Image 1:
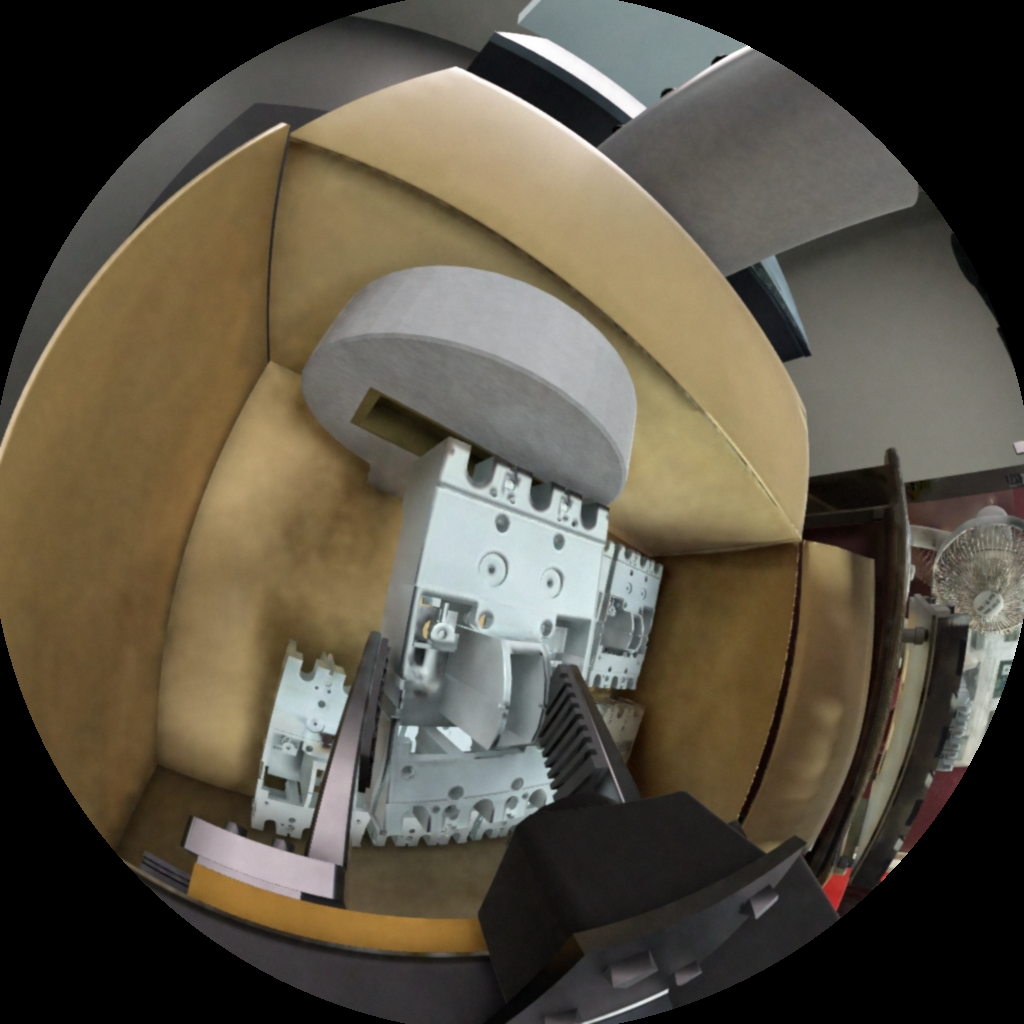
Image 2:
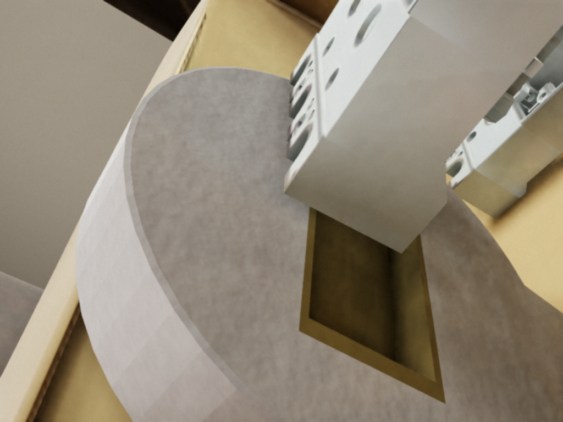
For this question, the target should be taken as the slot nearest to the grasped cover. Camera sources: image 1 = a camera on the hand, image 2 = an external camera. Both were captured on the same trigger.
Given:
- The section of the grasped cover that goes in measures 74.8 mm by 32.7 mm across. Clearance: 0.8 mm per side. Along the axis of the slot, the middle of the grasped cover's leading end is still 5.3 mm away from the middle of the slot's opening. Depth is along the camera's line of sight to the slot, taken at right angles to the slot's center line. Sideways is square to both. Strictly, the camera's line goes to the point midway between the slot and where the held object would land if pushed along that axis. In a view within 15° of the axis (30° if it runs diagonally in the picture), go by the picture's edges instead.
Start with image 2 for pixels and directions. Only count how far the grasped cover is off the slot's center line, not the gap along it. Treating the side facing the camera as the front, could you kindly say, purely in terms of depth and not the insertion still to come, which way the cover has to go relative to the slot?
Toward the front
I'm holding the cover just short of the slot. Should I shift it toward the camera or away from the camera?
I should shift it toward the camera.
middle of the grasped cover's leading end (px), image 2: (336, 149)
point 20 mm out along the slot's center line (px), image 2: (419, 187)
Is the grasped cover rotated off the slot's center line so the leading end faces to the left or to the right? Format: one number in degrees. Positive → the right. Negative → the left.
4
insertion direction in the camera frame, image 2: [-0.53, 0.64, 0.56]
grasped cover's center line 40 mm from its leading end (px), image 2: (424, 29)
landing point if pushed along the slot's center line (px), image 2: (326, 162)
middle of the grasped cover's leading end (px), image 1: (515, 485)
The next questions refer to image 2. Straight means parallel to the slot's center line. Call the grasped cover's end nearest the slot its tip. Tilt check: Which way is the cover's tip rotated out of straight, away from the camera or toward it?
The tip is rotated 4° toward the camera.
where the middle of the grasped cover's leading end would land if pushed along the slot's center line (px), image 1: (519, 473)
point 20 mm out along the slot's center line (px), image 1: (437, 500)
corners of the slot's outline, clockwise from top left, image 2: (322, 132), (408, 185), (435, 382), (308, 317)
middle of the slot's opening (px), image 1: (453, 455)
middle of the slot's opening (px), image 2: (369, 236)
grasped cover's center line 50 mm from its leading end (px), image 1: (492, 613)
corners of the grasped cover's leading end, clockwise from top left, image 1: (413, 462), (449, 436), (609, 507), (557, 516)
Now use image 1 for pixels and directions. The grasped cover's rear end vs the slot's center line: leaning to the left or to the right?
right
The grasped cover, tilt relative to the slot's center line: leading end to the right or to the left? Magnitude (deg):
left, 6 deg
